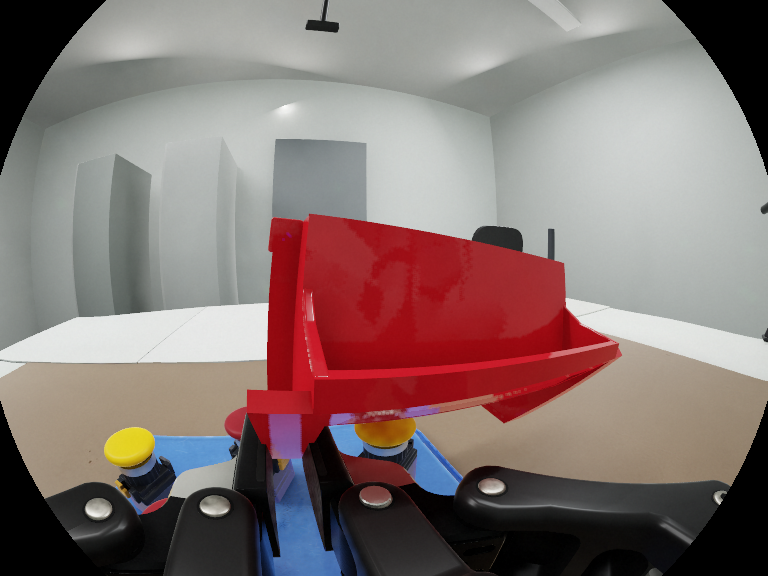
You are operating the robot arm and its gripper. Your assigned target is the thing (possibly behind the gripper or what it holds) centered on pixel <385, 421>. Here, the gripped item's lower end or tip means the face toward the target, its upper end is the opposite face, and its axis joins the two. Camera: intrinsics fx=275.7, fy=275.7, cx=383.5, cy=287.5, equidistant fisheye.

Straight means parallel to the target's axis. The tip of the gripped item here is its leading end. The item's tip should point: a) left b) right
b

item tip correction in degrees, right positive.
8
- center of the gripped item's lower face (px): (367, 369)
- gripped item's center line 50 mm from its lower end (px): (377, 285)
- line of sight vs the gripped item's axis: 65°
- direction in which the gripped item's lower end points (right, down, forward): [-0.13, 0.98, 0.13]
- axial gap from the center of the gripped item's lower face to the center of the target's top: 0.0375 m
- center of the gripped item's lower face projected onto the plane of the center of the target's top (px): (369, 420)
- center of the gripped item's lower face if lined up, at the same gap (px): (384, 369)
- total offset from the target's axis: 0.0103 m
